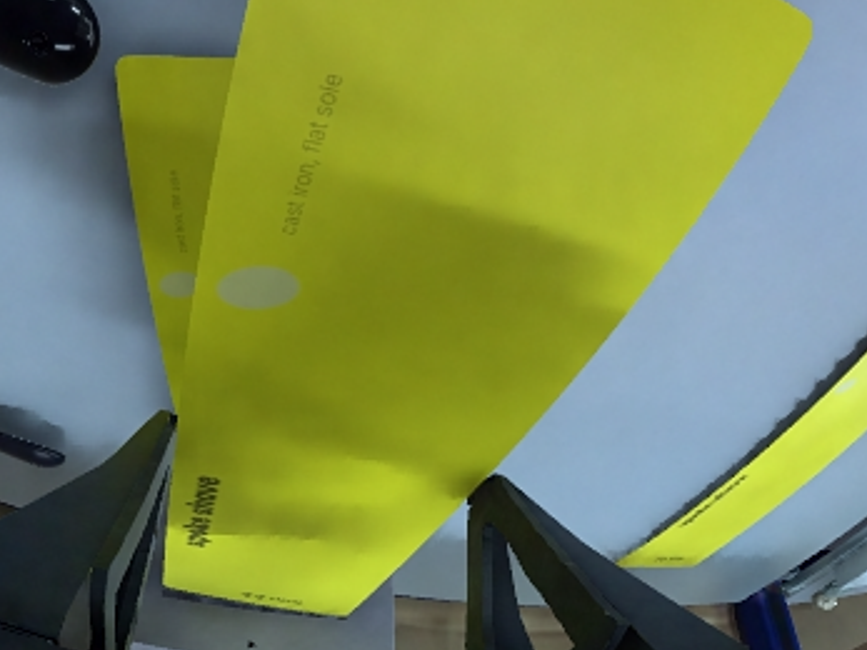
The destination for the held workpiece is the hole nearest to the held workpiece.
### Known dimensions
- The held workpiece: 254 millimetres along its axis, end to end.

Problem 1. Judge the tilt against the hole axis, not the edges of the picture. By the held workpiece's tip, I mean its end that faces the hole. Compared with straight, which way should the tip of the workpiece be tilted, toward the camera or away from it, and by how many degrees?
Toward the camera, 2°
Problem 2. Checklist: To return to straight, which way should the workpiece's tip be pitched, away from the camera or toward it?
The tip should be pitched 2° toward the camera.
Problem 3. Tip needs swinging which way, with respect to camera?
Toward the camera.
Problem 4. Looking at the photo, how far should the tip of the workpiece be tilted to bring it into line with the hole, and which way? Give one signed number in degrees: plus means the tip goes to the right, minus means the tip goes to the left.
3°
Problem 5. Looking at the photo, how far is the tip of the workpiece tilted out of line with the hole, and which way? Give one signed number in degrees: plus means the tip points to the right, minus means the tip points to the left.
-3°
